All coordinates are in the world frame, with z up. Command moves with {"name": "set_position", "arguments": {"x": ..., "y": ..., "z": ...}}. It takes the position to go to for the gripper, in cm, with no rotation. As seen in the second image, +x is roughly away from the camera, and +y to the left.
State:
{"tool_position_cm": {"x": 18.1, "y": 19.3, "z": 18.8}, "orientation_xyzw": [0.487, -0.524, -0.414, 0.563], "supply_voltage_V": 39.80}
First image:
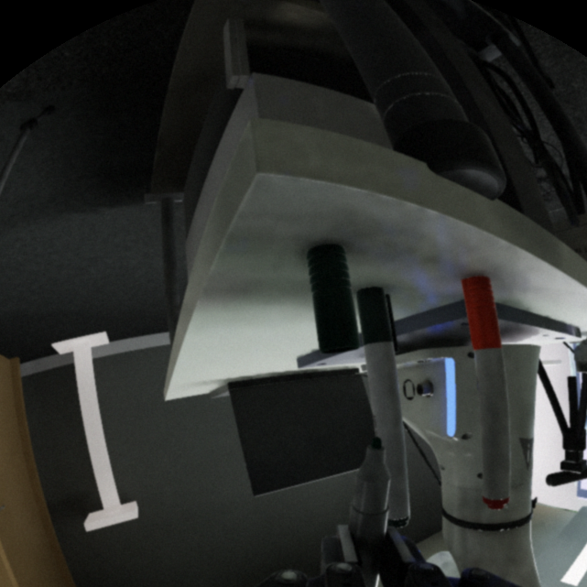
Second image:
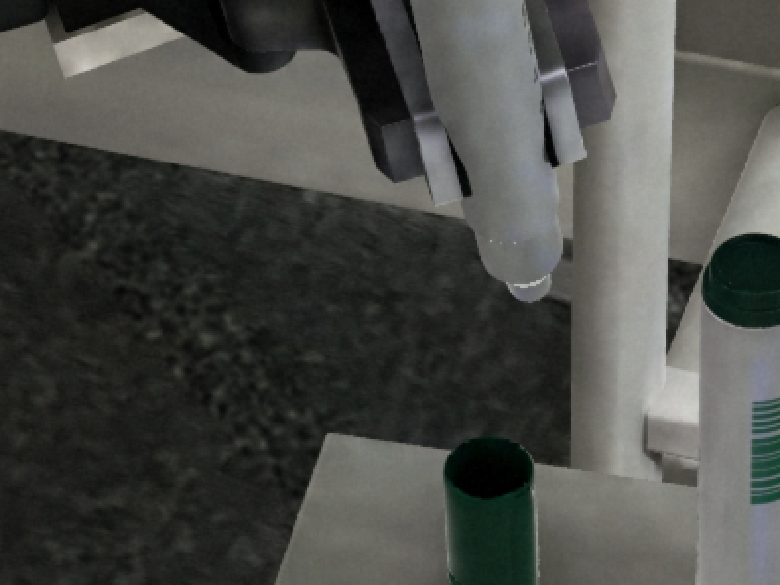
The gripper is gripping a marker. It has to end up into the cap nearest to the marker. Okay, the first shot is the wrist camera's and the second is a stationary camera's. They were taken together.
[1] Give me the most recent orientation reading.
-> [0.487, -0.524, -0.414, 0.563]
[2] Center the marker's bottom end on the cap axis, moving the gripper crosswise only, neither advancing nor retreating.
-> {"name": "set_position", "arguments": {"x": 17.6, "y": 20.1, "z": 18.8}}
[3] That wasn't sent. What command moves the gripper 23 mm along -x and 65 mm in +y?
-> {"name": "set_position", "arguments": {"x": 15.8, "y": 25.8, "z": 18.8}}
